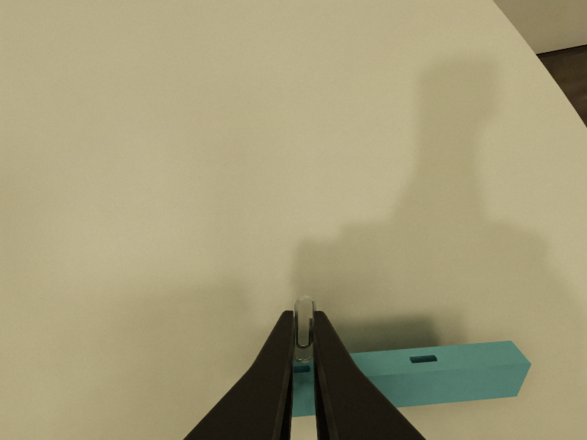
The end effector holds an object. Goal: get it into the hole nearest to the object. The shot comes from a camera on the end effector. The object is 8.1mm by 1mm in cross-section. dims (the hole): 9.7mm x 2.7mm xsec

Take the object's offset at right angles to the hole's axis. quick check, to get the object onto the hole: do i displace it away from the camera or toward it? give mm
toward the camera, 2 mm
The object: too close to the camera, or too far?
Too far
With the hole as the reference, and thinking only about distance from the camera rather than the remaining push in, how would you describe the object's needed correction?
Closer to the camera
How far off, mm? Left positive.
-3 mm
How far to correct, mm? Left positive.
3 mm
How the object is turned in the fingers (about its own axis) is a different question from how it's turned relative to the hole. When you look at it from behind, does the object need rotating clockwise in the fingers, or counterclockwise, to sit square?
clockwise
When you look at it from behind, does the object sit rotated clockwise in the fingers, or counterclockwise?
counterclockwise
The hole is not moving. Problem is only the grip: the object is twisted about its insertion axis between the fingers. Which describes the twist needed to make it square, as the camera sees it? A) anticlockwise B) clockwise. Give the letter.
B
